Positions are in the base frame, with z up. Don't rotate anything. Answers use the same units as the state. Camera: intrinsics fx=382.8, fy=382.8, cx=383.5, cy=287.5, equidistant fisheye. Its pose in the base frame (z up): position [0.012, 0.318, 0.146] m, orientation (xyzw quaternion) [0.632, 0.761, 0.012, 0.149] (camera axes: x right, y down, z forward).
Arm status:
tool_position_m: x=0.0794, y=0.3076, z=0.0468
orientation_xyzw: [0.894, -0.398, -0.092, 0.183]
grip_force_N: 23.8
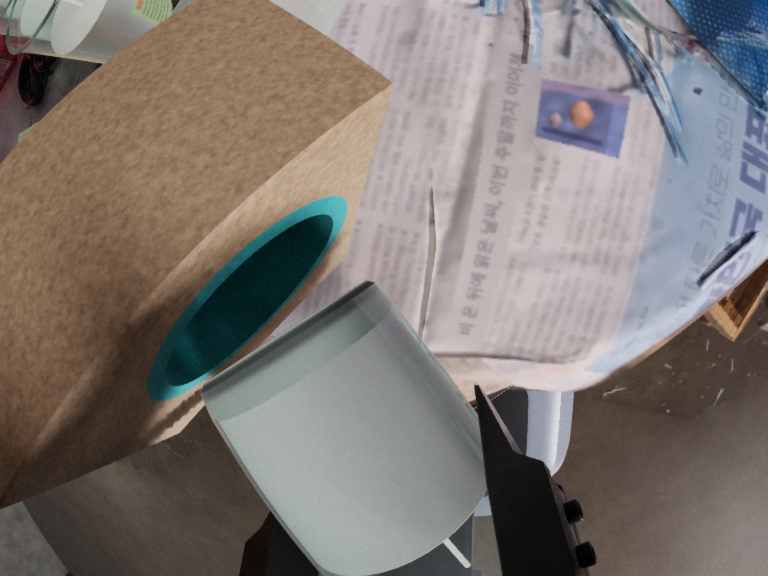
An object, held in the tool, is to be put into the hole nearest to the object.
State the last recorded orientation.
[0.894, -0.398, -0.092, 0.183]
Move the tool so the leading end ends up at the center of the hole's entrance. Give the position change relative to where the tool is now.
x=-0.0033, y=-0.0124, z=-0.0049
